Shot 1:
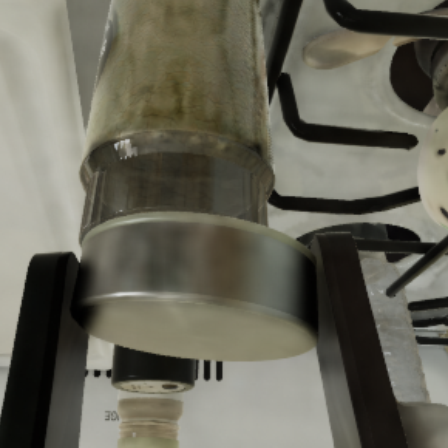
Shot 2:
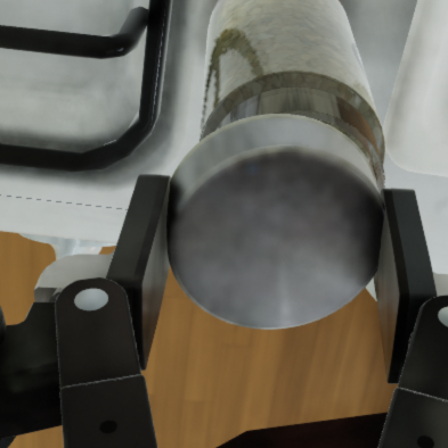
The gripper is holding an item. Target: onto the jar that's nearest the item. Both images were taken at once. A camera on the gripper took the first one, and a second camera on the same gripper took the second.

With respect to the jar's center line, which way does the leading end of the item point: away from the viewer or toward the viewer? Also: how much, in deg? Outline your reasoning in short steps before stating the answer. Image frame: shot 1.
If it were straight, the item would be seen about 70° from end-on
It's seen about 71° from end-on
Its tail end leans 71 - 70 = 1° away from the viewer, so its leading end points toward the viewer
Answer: 1° toward

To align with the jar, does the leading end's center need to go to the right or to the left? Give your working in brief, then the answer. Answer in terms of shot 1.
Leading end at (199, 259), jar at (174, 249)
Gap along the axis ≈ 2.9 mm
Pushed straight on, it lands at (199, 244)
Its miss has a component of 24.8 px to the right
Scale that way ≈ 4.97 px/mm
Offset = 24.8 / 4.97 = 5.0 mm
Answer: Left

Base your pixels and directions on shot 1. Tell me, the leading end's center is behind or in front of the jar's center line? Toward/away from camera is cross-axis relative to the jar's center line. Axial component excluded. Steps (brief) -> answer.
Shot 1: leading end at (199, 259), jar at (174, 249)
Shot 2: leading end at (272, 207), jar at (296, 190)
Let g be the gap along the axis, d the offset away from shot 1's camera, and s the offset to the right in shot 1
s ≈ 5.0 mm
In shot 1 it looks 1.7 mm out along the axis: 0.93 g + 0.36 d - 0.01 s = 1.7
In shot 2 it looks 3.0 mm out along the axis: 0.54 g - 0.82 d - 0.19 s = 3.0
Solving: g = 3.0 mm, d = -2.9 mm
Answer: In front
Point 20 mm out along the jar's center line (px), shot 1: (169, 359)
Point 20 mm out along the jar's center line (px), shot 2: (302, 245)
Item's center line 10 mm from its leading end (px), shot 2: (277, 234)
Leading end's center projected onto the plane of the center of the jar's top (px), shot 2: (271, 199)

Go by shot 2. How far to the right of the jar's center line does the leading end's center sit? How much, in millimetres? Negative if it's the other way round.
-5.5

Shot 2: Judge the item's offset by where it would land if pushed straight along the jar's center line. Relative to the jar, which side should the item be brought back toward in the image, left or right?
Right
